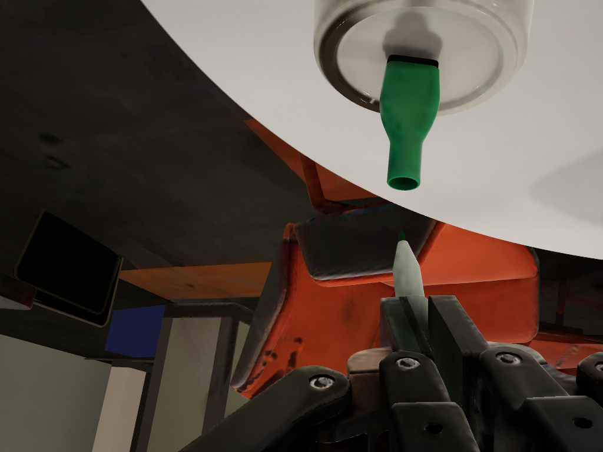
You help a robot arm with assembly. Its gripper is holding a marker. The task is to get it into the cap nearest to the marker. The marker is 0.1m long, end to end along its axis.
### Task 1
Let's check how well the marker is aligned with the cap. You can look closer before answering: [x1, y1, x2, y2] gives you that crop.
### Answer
[300, 160, 460, 320]
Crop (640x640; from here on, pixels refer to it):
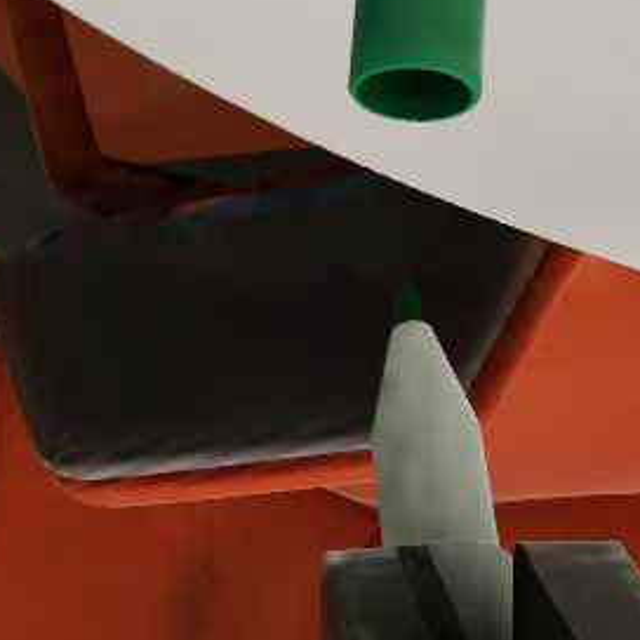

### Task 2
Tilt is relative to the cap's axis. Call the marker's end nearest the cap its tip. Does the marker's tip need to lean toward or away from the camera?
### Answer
It needs to lean toward the camera.

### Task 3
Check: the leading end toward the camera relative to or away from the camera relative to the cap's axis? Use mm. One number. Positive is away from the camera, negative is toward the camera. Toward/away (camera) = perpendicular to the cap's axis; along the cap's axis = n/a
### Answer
-0.5

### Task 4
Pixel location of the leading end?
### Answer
[403, 273]

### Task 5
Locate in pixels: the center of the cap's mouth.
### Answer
[414, 94]

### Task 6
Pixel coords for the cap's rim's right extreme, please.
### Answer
[472, 98]

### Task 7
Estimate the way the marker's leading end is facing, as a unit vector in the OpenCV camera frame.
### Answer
[-0.04, -0.87, 0.49]

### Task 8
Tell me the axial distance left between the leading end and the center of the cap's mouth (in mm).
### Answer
16.0

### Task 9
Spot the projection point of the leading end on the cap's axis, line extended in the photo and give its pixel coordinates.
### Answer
[401, 275]
